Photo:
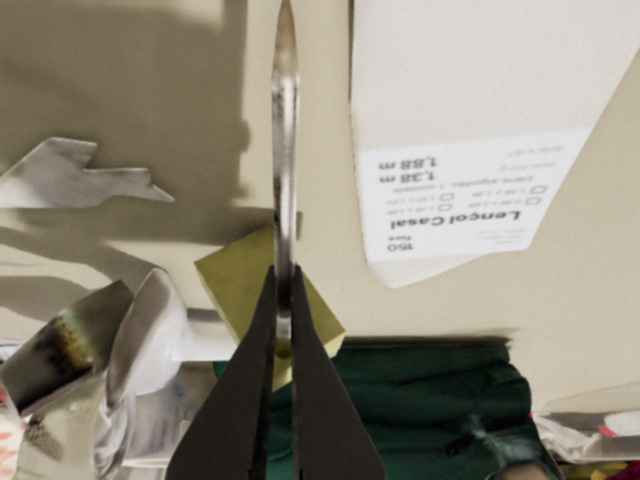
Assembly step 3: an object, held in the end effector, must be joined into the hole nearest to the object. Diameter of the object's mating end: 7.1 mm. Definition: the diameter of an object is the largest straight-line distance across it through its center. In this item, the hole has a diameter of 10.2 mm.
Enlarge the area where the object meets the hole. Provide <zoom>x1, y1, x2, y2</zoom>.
<zoom>220, 280, 320, 380</zoom>
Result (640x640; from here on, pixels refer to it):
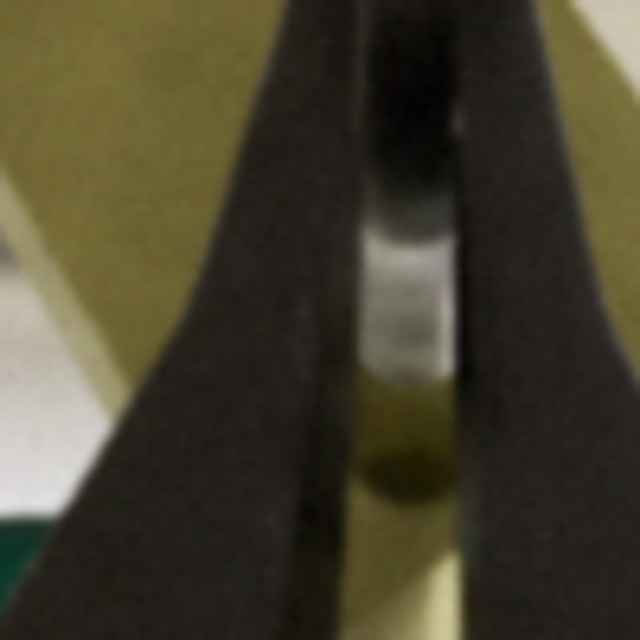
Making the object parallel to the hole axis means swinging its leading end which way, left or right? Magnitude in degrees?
left, 1 deg
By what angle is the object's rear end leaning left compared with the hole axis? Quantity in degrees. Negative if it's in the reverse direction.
1
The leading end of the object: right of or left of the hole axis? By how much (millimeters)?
left, 0.4 mm
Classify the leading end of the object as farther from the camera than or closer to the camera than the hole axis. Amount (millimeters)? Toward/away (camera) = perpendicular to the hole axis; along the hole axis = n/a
closer, 0.6 mm
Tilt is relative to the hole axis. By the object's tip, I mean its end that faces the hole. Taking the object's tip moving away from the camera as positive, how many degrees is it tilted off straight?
-17°
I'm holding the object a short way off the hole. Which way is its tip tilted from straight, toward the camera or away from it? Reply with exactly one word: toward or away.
toward
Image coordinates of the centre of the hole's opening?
(413, 433)
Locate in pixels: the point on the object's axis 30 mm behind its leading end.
(412, 32)
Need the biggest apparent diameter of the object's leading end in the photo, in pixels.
110 px
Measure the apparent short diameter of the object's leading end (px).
90 px
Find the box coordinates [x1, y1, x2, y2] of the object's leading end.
[356, 295, 466, 387]
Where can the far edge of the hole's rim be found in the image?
(415, 363)
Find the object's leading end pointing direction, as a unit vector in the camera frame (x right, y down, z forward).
[-0.06, 0.74, 0.67]
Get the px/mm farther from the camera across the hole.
13.6
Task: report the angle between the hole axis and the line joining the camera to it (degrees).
17 deg
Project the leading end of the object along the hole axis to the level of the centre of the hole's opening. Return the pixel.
(407, 442)
